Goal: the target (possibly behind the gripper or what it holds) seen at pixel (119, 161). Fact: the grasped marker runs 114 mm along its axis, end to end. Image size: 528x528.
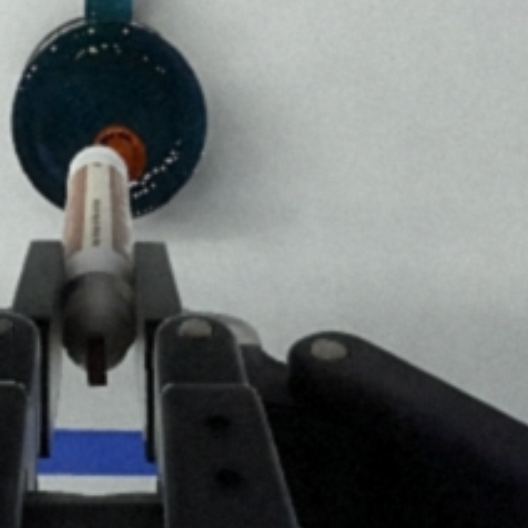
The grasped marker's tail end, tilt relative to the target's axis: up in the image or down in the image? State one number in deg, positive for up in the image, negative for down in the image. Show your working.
Leading end at (98, 175)
50 mm back along its center line: (97, 234)
If it were straight, that would be at (102, 217)
The difference has a component of 17.4 px down in the image
At about 4.3 px/mm, that's 17.4 / 4.3 = 4.0 mm
Its tail end leans asin(4.0 / 50) = 5° that way, so its leading end points up in the image
Final answer: -5
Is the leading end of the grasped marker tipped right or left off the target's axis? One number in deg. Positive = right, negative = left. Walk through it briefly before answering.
Leading end at (98, 175)
50 mm back along its center line: (97, 234)
If it were straight, that would be at (102, 217)
The difference has a component of 5.0 px left
At about 4.09 px/mm, that's 5.0 / 4.09 = 1.2 mm
Its tail end leans asin(1.2 / 50) = 1° that way, so its leading end points right
Final answer: 1
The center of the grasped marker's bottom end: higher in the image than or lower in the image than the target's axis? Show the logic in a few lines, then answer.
Leading end at (98, 175), target at (119, 161)
Gap along the axis ≈ 10.1 mm
Pushed straight on, it lands at (97, 168)
Its miss has a component of 7.4 px down in the image
Scale that way ≈ 3.21 px/mm
Offset = 7.4 / 3.21 = 2.3 mm
Final answer: Lower
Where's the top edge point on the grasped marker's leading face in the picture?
(98, 145)
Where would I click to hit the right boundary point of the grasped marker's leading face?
(127, 175)
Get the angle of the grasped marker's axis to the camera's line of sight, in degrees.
16°
